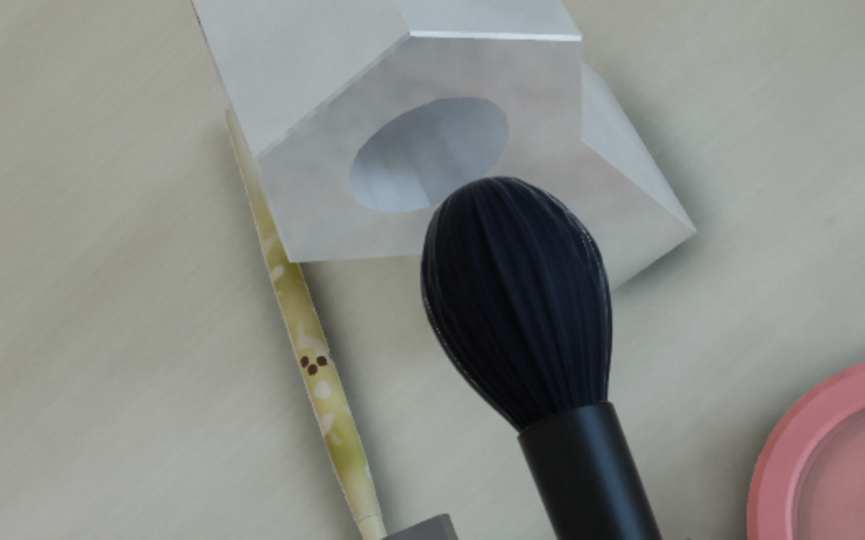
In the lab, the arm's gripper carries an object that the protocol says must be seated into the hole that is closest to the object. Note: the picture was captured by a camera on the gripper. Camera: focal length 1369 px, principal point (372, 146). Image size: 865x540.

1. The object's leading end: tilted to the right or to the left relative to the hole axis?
right
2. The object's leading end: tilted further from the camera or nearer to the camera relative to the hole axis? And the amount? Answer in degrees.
11.1° nearer
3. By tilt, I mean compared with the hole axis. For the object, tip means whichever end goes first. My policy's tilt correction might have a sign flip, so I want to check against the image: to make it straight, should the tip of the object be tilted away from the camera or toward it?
The tip should be tilted away from the camera.
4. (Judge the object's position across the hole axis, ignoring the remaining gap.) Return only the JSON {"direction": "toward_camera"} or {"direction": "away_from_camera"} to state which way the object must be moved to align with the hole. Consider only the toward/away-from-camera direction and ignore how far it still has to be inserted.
{"direction": "away_from_camera"}
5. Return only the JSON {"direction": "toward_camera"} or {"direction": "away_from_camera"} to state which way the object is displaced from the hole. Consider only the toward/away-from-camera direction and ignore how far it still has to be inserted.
{"direction": "toward_camera"}
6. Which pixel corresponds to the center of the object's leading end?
(474, 186)
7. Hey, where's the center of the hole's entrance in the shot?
(430, 156)
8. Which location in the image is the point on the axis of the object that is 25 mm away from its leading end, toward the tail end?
(531, 336)
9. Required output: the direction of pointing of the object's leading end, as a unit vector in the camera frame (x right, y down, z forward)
[-0.31, -0.86, 0.40]
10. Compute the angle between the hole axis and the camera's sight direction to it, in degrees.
56.3
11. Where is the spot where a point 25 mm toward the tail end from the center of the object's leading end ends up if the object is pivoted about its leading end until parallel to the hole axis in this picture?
(541, 319)
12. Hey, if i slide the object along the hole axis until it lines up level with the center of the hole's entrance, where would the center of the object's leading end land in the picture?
(445, 128)
